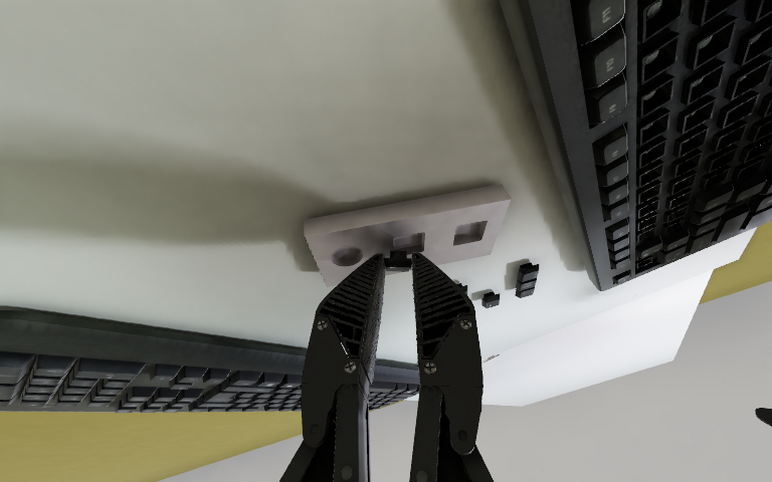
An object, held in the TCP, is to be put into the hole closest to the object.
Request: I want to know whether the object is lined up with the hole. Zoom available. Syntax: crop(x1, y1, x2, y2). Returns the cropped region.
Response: crop(350, 190, 460, 300)
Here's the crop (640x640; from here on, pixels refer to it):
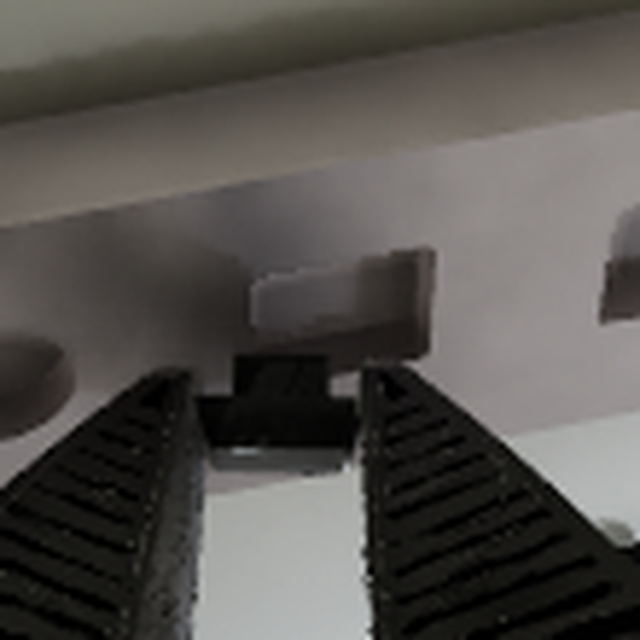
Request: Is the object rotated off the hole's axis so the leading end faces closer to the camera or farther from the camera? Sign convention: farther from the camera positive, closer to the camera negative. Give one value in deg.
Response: -20
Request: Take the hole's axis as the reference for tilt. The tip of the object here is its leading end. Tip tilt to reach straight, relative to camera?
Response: 20° away from the camera.
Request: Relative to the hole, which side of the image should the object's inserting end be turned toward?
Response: Left
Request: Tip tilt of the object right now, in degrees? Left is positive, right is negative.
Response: -16°
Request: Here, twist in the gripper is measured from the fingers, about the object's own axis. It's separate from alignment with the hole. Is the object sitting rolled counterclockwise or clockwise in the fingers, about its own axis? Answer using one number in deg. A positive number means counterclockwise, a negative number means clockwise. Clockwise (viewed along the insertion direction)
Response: -6
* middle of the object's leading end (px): (280, 366)
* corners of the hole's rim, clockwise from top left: (249, 279), (437, 244), (429, 358), (257, 391)
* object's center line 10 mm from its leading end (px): (279, 459)
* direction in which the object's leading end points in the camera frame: [0.02, -0.95, 0.30]
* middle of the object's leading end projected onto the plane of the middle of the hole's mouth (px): (272, 335)
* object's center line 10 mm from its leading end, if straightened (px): (301, 443)
